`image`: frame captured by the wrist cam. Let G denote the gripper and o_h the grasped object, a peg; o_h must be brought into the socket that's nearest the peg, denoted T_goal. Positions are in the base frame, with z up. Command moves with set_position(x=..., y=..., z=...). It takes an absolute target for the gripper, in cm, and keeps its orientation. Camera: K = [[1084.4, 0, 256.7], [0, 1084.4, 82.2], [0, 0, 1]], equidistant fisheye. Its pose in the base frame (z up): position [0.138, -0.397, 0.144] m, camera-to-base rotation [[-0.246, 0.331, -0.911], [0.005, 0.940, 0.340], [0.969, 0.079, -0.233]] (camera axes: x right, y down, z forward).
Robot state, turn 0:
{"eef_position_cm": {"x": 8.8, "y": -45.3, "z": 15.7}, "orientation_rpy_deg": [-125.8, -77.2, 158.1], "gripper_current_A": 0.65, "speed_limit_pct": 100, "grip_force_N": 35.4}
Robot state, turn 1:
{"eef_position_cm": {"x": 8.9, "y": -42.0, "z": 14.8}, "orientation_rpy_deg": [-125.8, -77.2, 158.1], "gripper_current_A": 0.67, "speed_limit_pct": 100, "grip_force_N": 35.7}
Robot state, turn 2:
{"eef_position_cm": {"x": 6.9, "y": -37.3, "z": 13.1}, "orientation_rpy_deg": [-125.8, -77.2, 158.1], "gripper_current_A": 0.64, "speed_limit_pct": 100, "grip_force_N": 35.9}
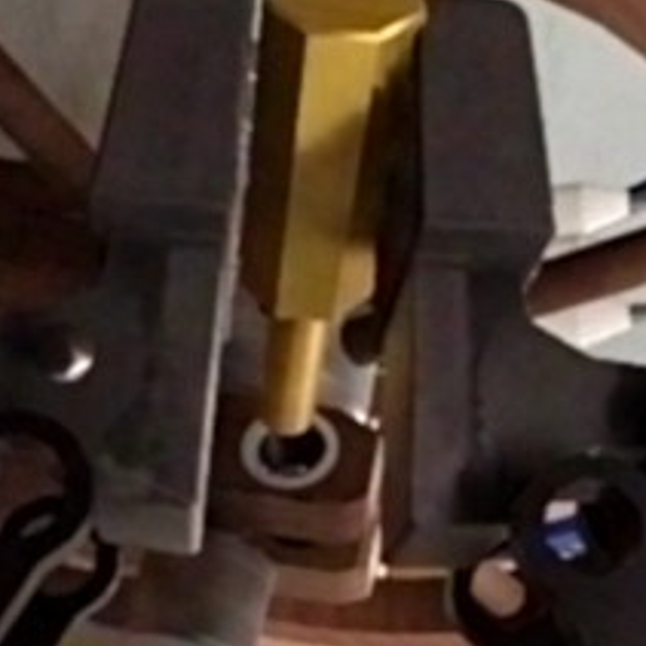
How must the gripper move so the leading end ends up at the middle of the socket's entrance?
set_position(x=6.7, y=-36.8, z=13.1)
